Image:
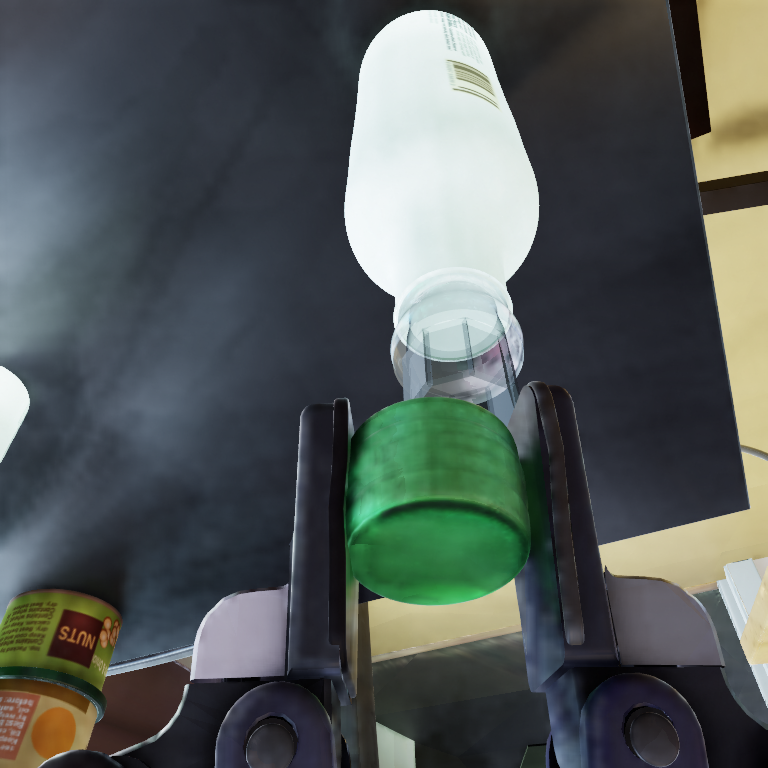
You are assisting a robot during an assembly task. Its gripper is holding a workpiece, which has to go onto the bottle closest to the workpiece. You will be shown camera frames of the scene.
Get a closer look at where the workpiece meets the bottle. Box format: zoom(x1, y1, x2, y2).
zoom(160, 260, 630, 730)
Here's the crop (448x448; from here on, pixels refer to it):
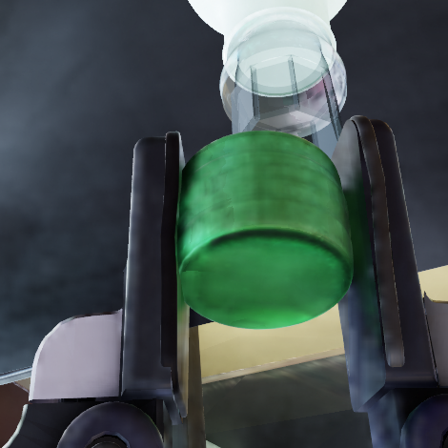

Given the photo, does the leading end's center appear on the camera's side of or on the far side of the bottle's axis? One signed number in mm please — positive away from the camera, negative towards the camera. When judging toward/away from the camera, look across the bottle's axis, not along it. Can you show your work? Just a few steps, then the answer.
Leading end at [257, 187], bottle at [290, 147]
Gap along the axis ≈ 16.8 mm
Pushed straight on, it lands at [252, 113]
Its miss has a component of 37.4 px towards the camera
Scale that way ≈ 3.94 px/mm
Offset = 37.4 / 3.94 = 9.5 mm
Answer: -9.5

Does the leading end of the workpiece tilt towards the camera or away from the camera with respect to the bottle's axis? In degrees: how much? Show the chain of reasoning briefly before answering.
If it were straight, the workpiece would be seen about 50° from end-on
It's seen about 47° from end-on
Its tail end leans 50 - 47 = 3° towards the camera, so its leading end points away from the camera
Answer: 3° away
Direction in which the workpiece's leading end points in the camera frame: [0.00, -0.66, 0.75]
